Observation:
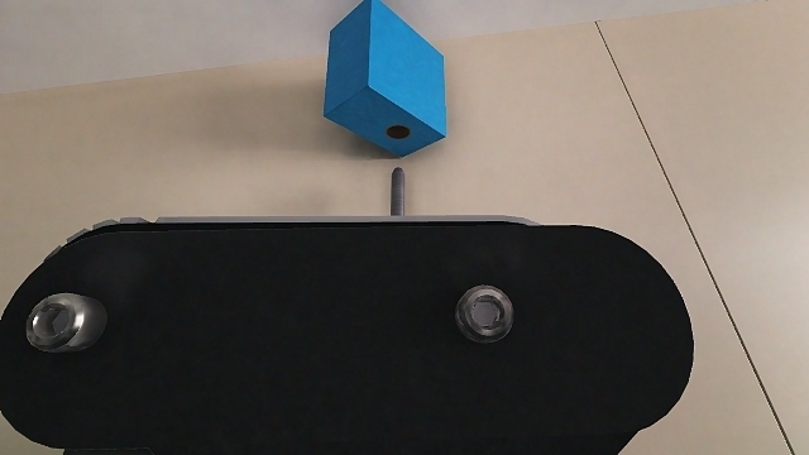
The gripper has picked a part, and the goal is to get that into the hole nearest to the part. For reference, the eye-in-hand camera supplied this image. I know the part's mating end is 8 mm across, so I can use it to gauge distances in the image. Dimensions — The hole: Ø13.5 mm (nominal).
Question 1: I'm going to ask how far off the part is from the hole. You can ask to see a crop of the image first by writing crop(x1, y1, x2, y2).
crop(330, 80, 460, 210)
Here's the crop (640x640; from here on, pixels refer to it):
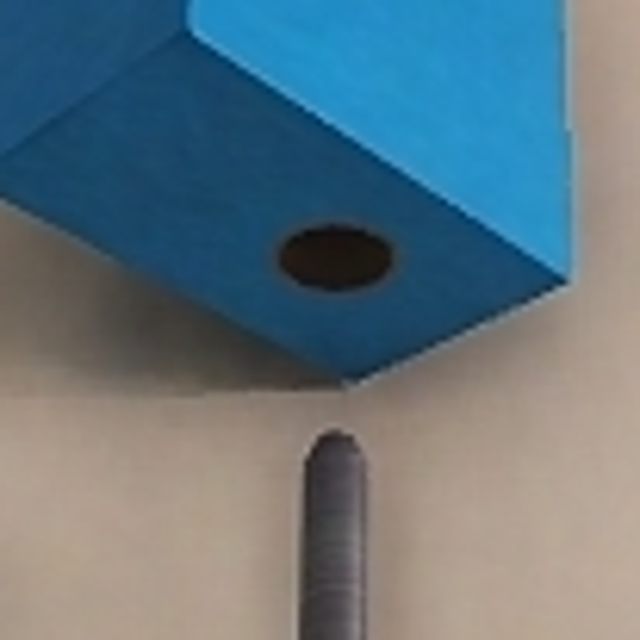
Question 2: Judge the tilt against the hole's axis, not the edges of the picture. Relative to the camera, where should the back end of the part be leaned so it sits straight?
Away from the camera
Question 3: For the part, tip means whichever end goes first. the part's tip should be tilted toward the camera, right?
yes
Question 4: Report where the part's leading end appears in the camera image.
[336, 441]
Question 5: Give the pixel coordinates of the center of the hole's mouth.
[335, 259]
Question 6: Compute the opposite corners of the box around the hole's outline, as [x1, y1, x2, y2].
[279, 226, 391, 289]
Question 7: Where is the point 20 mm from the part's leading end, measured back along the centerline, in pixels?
[334, 590]
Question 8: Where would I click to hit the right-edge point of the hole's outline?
[392, 259]
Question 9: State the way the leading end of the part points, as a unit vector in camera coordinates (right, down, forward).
[0.00, -0.90, 0.43]
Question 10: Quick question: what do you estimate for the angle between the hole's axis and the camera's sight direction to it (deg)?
57 deg
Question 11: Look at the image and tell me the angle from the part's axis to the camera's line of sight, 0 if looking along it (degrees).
56 deg
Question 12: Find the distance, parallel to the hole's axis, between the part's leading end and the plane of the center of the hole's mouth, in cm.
2.29 cm
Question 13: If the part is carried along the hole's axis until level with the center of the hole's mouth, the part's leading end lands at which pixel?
[337, 272]
